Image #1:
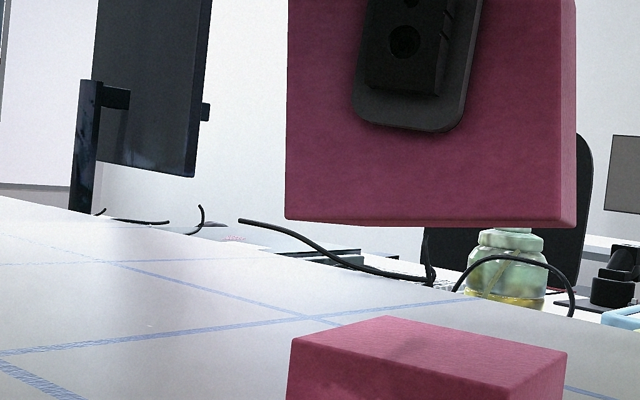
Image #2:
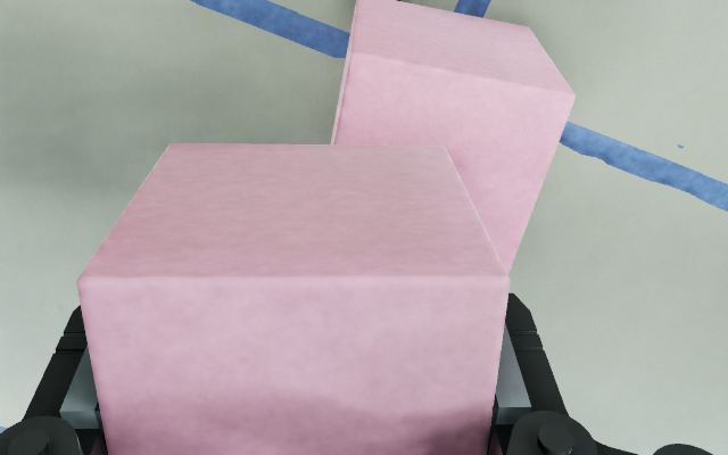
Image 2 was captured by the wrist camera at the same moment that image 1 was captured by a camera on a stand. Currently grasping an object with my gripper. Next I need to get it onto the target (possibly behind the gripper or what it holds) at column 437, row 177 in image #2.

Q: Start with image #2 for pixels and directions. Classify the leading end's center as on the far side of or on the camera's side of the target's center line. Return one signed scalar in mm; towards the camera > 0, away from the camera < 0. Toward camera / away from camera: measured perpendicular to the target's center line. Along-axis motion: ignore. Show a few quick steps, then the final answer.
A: Image #2: leading end at (310, 261), target at (437, 177)
Image #1: leading end at (443, 224), target at (436, 345)
Let g be the gap along the axis, d the offset away from image #2's camera, and s the offset to the right in image #2
s ≈ -31.8 mm
In image #2 it looks 14.4 mm out along the axis: 0.48 g + 0.86 d + 0.16 s = 14.4
In image #1 it looks 28.0 mm out along the axis: 0.98 g - 0.03 d + 0.2 s = 28.0
Solving: g = 35.2 mm, d = 3.0 mm
=> -3.0

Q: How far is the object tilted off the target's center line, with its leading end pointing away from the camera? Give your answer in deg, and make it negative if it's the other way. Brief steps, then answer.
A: If it were straight, the object would be seen about 36° from end-on
It's seen about 28° from end-on
Its back end leans 36 - 28 = 8° towards the camera, so its leading end points away from the camera
=> 8

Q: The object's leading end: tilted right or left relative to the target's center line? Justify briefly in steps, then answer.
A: Leading end at (310, 261)
50 mm back along its center line: (302, 407)
If it were straight, that would be at (284, 434)
The difference has a component of 19.8 px right
At about 6.03 px/mm, that's 19.8 / 6.03 = 3.3 mm
Its back end leans asin(3.3 / 50) = 4° that way, so its leading end points left
=> Left

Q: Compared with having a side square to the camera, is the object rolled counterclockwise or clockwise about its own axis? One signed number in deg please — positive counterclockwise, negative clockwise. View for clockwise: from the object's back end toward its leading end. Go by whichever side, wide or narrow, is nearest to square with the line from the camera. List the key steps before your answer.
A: Across its leading end, its midline runs from (181, 262) to (436, 261)
Square to the camera, that would run from (180, 255) to (435, 268)
So it's rolled about 3° counterclockwise
=> 3

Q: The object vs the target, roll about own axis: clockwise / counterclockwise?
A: Counterclockwise

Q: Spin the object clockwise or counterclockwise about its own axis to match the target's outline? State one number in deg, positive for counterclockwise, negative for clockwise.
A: -9
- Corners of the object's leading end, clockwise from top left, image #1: (282, 219), (560, 221), (576, 228), (363, 226)
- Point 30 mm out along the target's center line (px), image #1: (448, 237)
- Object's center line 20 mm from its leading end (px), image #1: (443, 140)
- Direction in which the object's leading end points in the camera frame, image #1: [-0.02, 1.00, -0.05]
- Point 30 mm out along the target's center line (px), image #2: (446, 237)
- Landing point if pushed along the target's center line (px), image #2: (320, 188)
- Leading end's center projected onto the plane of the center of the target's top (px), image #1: (426, 371)
